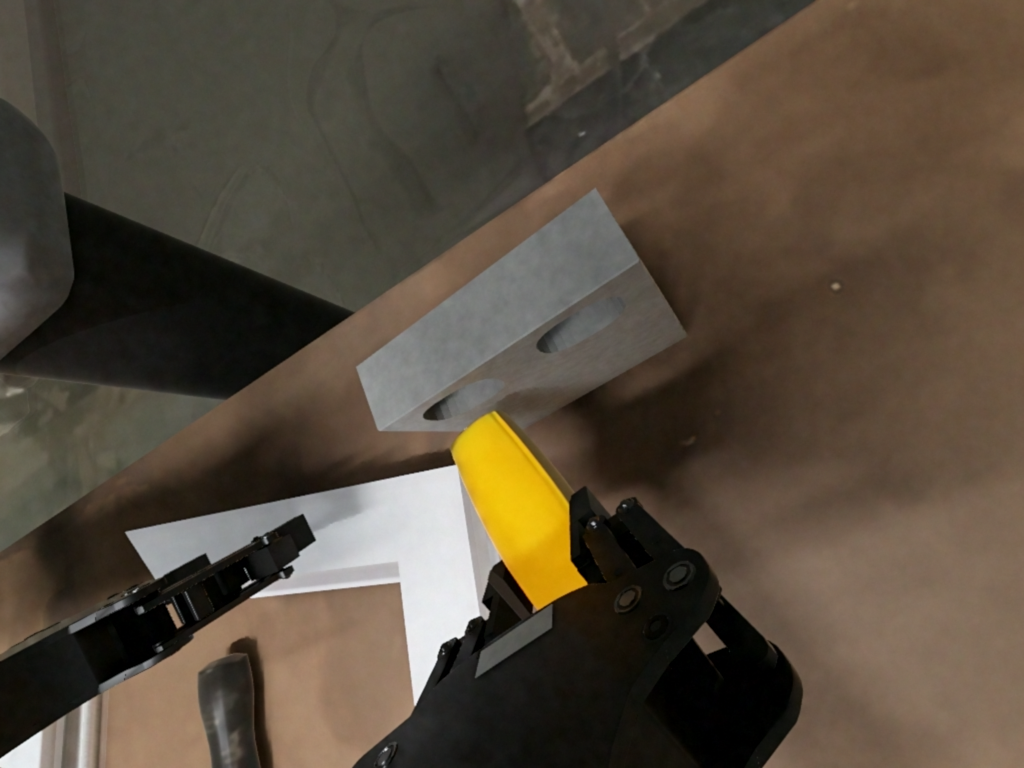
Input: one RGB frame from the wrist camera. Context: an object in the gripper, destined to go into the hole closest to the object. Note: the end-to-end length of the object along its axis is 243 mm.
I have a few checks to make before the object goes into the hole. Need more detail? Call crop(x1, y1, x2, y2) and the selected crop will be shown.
crop(360, 290, 700, 630)
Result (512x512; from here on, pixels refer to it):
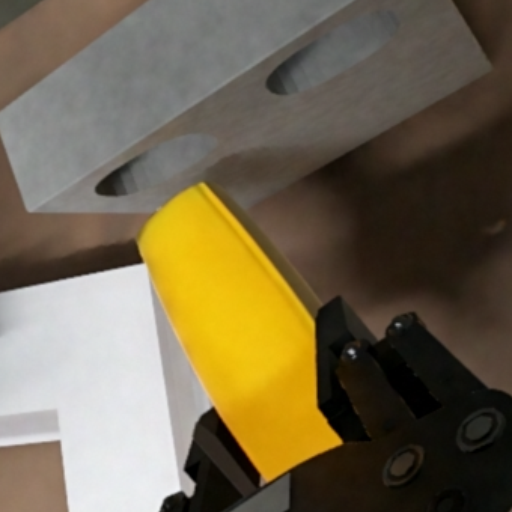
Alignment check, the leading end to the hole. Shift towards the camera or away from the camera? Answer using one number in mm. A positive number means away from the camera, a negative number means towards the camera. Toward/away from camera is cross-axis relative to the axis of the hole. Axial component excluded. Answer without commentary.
-5.4
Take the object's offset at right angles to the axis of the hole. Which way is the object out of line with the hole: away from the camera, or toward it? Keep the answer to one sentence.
It is out of line away from the camera.
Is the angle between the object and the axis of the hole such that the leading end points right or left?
Left
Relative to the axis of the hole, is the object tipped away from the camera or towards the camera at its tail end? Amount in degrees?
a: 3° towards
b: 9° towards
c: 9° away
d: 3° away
b
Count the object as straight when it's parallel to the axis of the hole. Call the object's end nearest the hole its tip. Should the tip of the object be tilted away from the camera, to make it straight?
No
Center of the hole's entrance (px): [156, 166]
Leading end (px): [173, 205]
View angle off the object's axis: 67°
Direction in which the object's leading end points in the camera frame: [-0.53, -0.74, 0.41]
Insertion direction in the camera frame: [-0.40, -0.87, 0.30]
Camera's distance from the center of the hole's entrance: 17.3 cm
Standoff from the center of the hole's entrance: 9.4 mm
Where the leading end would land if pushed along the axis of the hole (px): [159, 172]
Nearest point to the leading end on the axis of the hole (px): [170, 200]
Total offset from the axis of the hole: 5.4 mm
